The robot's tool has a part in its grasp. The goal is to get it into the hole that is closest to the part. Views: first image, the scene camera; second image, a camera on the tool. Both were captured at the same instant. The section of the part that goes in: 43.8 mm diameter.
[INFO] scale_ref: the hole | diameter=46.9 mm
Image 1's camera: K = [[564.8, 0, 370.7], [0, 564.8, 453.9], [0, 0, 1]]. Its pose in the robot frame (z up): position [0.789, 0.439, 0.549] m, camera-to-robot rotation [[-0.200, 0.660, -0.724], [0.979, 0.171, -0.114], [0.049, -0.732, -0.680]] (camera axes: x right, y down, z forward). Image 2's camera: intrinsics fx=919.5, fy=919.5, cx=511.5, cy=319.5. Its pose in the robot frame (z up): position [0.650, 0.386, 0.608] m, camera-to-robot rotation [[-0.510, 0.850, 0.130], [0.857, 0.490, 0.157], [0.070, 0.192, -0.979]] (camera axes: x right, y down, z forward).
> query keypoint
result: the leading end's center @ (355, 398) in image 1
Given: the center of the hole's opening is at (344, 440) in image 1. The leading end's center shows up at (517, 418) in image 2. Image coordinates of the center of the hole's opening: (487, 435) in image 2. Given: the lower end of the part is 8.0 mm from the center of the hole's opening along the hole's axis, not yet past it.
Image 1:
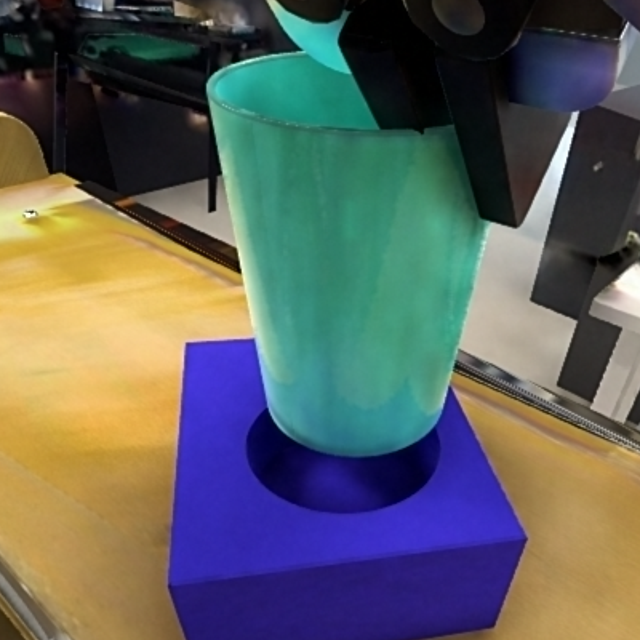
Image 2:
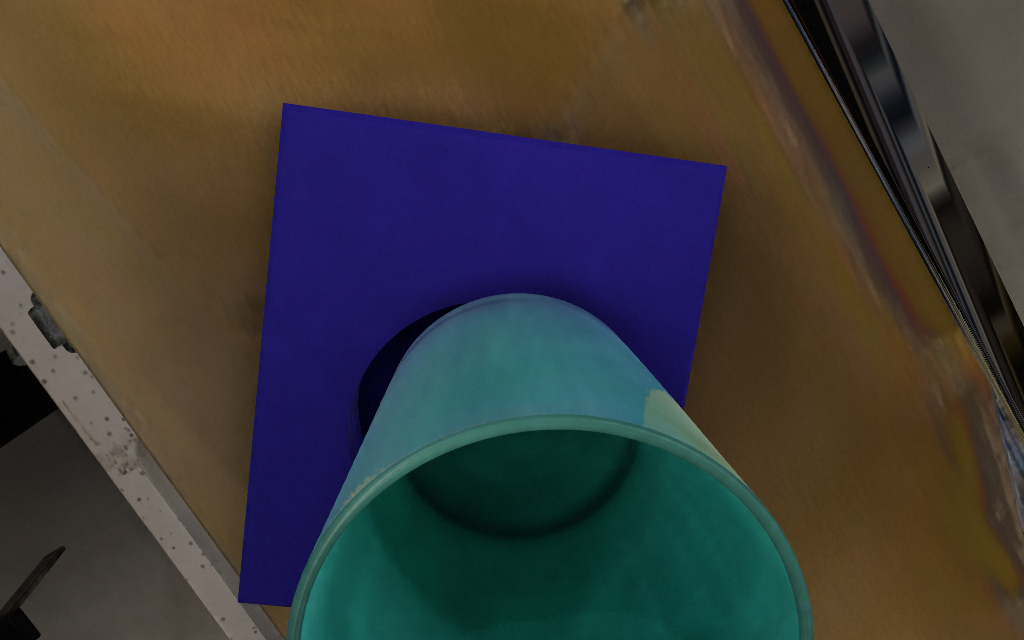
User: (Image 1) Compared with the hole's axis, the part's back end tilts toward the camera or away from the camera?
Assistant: toward
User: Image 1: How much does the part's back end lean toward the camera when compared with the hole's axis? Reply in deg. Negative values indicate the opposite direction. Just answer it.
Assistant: 2
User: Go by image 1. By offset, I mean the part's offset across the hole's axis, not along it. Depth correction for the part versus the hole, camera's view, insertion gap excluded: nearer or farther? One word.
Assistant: nearer
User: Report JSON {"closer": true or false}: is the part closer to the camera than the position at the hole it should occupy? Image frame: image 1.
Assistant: {"closer": false}
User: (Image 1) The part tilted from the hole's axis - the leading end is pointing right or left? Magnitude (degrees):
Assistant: right, 1°
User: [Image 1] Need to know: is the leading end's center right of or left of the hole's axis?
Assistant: right
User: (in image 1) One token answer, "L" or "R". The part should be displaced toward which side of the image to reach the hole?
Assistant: L
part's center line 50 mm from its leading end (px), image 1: (359, 180)
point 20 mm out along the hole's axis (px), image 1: (345, 371)
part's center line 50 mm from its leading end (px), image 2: (539, 569)
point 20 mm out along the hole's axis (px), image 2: (493, 478)
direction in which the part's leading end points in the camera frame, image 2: [-0.04, -0.22, 0.97]
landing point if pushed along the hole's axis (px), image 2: (513, 404)
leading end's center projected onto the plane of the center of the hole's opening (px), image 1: (354, 423)
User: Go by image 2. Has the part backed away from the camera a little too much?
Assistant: No
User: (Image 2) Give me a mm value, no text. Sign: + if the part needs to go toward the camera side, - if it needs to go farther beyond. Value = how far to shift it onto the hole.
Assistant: -4.5
